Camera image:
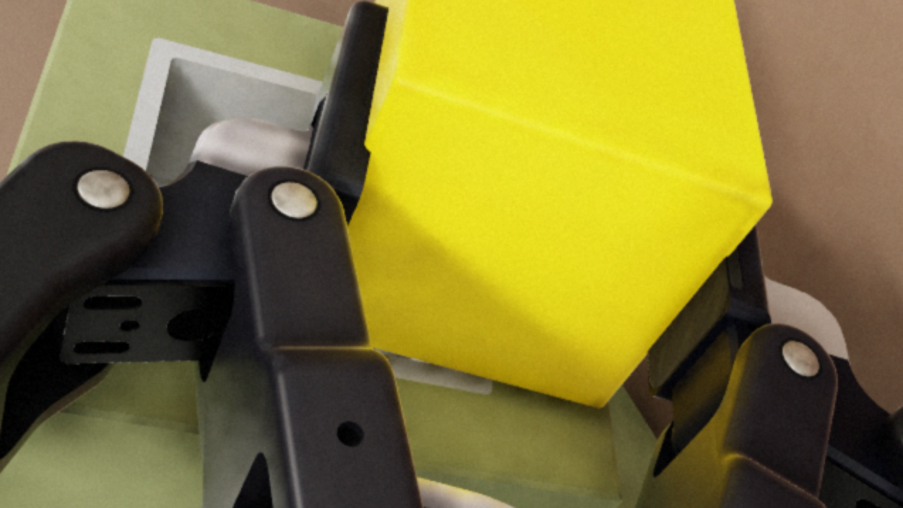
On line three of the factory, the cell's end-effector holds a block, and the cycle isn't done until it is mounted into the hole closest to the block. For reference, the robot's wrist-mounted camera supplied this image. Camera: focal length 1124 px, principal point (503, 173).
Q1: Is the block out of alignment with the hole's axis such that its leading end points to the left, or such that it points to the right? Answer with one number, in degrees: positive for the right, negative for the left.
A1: 1
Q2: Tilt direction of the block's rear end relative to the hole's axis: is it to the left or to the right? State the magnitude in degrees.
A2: 1° left
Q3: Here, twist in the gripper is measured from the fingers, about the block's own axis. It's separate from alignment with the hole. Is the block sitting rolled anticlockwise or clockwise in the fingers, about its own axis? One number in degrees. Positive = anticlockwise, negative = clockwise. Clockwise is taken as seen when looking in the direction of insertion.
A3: 1
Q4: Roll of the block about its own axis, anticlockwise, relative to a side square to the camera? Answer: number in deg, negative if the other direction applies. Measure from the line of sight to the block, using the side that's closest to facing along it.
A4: 18
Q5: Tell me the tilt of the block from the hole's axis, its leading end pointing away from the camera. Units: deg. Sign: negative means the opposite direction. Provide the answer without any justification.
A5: 1
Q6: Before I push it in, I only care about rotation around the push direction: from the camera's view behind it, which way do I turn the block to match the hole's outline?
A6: Counterclockwise
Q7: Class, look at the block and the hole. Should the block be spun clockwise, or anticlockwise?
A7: anticlockwise
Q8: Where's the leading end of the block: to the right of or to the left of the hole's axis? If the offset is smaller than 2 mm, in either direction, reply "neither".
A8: right
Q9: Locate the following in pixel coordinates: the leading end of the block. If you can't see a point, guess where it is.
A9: (460, 245)
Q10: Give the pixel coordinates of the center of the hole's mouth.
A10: (312, 204)
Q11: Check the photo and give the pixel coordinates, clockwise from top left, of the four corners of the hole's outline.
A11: (171, 56), (459, 132), (469, 370), (115, 302)
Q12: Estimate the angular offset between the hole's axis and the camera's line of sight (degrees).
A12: 44
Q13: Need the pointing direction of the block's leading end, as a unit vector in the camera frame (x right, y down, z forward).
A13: [-0.38, 0.66, 0.65]
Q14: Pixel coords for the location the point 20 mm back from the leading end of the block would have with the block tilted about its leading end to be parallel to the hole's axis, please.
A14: (509, 163)
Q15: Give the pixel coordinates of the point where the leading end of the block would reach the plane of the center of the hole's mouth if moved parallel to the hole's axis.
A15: (455, 252)
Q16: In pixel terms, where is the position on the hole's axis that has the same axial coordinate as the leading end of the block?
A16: (315, 197)
